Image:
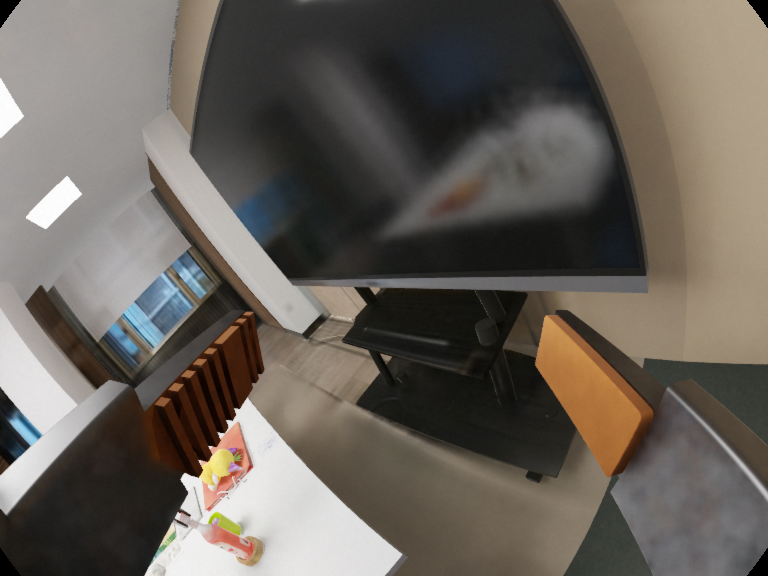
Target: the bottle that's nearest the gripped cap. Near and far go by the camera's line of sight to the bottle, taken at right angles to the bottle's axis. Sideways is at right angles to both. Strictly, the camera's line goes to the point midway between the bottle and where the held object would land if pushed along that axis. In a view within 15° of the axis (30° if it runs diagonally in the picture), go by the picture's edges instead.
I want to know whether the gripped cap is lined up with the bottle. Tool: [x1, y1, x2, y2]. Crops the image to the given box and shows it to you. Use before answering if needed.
[130, 476, 230, 576]
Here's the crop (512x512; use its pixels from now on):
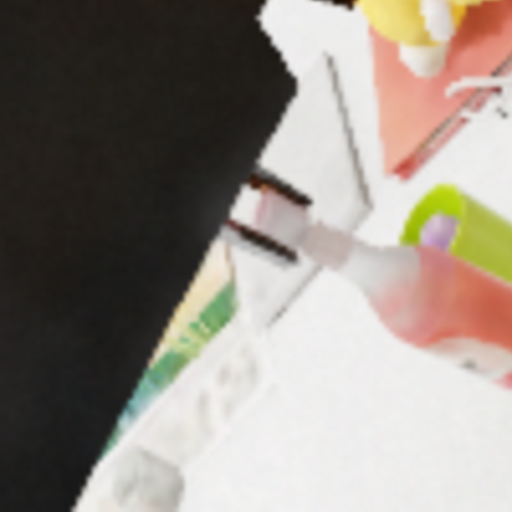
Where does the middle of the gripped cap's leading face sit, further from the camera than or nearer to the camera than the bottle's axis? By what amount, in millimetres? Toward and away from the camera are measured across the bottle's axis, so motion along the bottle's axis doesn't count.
Hard to tell from this view: probably between 10.0 mm nearer and 17.0 mm further. I'd look again from closer, or from another side.
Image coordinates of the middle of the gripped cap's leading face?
(297, 232)
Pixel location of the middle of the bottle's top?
(313, 237)
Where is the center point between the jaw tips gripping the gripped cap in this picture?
(298, 234)
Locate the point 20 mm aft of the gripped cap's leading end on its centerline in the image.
(264, 215)
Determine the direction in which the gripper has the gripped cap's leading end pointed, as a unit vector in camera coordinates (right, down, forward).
[0.60, 0.69, 0.40]
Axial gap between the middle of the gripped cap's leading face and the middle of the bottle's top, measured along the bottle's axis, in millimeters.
Unclear from this far: roughly 0 to 86 mm. A closer look would help.
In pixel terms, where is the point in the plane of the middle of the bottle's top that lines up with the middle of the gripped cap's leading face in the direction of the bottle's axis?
(311, 240)
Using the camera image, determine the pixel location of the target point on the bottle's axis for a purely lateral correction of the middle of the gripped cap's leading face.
(299, 230)
